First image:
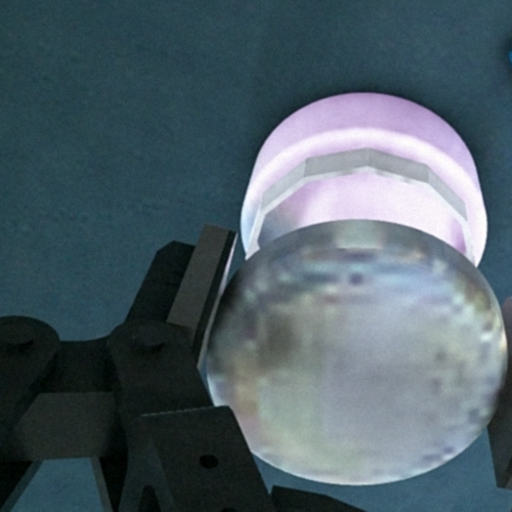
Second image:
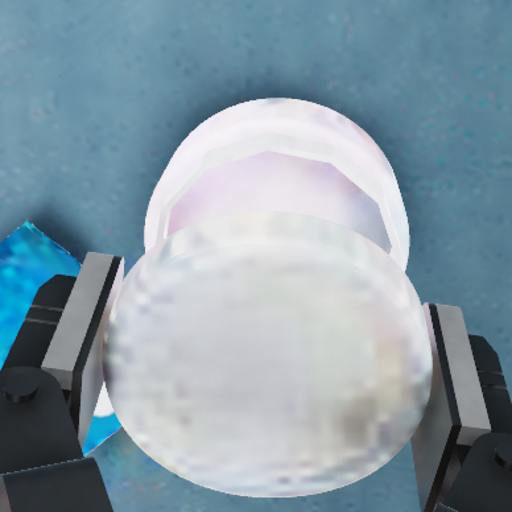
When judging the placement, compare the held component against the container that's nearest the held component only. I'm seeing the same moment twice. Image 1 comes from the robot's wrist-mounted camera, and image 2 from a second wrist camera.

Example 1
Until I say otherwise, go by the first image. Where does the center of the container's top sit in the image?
(361,264)
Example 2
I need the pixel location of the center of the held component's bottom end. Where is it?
(359,345)
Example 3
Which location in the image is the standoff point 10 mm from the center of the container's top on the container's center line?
(360,291)
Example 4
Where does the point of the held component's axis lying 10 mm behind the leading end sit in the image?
(358,377)
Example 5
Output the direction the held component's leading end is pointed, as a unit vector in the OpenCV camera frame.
[-0.05, -0.50, 0.87]
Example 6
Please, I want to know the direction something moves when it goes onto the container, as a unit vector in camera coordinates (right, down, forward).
[-0.04, -0.60, 0.80]
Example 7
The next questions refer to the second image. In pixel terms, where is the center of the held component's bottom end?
(269,348)
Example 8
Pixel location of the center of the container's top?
(276,262)
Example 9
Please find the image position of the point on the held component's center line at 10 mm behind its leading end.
(267,383)
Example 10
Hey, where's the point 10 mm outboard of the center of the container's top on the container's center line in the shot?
(274,283)
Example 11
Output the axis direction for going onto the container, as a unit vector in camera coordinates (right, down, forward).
[0.01, -0.38, 0.92]
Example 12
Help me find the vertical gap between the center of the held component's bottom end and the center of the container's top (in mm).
30.4 mm
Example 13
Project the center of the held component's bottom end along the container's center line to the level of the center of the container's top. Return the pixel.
(277,274)
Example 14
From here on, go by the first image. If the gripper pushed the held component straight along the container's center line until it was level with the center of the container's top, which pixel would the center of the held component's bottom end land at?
(362,254)
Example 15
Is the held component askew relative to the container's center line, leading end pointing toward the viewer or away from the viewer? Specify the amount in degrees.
away, 7.0°
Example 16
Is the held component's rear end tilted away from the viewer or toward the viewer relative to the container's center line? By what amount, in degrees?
toward, 7.0°
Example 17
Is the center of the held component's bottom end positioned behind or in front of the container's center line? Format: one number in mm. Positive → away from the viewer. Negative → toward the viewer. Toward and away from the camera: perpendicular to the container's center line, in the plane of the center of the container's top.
-3.0
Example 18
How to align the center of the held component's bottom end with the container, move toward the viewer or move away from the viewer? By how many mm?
away, 3.0 mm
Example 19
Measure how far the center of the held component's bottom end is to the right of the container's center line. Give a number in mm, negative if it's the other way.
0.1
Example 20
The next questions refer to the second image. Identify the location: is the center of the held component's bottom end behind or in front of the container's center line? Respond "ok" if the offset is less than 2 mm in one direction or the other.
behind
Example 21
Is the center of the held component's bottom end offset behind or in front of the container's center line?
behind
